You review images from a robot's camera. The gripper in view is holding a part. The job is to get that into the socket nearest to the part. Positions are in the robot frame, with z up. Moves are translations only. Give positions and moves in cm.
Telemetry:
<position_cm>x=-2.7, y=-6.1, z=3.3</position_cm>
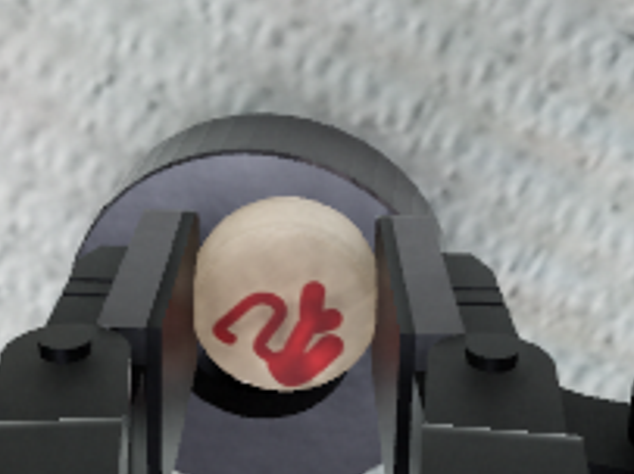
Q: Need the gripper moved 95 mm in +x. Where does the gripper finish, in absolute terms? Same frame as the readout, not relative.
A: x=6.8, y=-6.1, z=3.3
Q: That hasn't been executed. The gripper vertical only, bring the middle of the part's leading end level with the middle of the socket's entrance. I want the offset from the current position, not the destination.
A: x=0.0, y=0.0, z=-0.7
